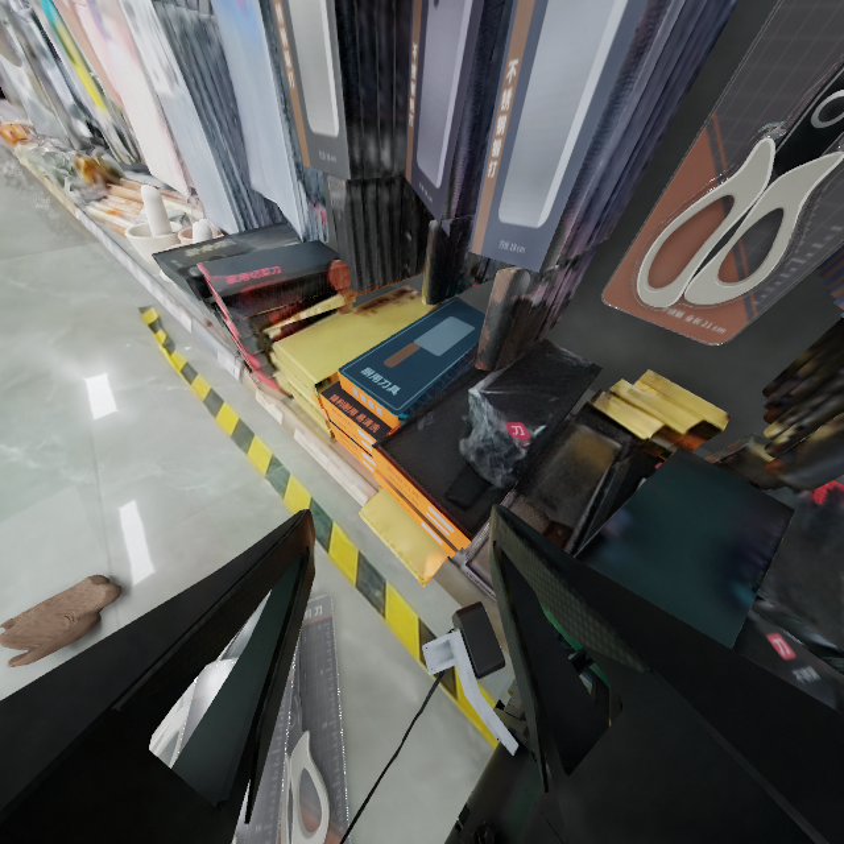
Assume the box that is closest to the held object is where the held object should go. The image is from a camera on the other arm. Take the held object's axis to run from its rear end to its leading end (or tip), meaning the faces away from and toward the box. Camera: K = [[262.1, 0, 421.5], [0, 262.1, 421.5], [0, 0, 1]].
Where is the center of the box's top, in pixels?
(655, 557)

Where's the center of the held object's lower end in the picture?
(666, 554)

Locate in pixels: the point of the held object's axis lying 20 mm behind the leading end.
(680, 548)

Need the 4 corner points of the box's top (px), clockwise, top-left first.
(639, 445), (729, 496), (685, 776), (549, 644)

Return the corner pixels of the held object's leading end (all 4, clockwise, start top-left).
(671, 454), (777, 518), (658, 754), (530, 599)

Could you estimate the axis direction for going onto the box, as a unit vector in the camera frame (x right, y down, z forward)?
[-0.06, 0.60, 0.79]

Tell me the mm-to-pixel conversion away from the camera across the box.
0.8

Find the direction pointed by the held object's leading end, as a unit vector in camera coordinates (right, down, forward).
[-0.01, 0.69, 0.73]

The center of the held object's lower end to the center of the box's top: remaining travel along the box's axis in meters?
0.0181 m

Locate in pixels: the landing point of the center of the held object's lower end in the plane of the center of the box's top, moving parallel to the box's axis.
(653, 557)

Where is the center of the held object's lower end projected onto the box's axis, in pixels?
(668, 554)

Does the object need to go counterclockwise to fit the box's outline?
Yes

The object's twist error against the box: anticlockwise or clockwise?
The twist error is clockwise.

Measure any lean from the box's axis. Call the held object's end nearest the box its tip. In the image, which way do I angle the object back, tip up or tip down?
Tip up

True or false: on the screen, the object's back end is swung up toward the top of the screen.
True

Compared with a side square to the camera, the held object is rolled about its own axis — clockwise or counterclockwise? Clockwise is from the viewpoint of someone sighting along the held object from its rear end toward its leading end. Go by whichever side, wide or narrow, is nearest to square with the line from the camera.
Counterclockwise

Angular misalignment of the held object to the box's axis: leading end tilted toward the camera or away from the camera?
Away

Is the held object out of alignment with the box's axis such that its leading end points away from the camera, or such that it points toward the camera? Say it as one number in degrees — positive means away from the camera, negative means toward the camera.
1.6
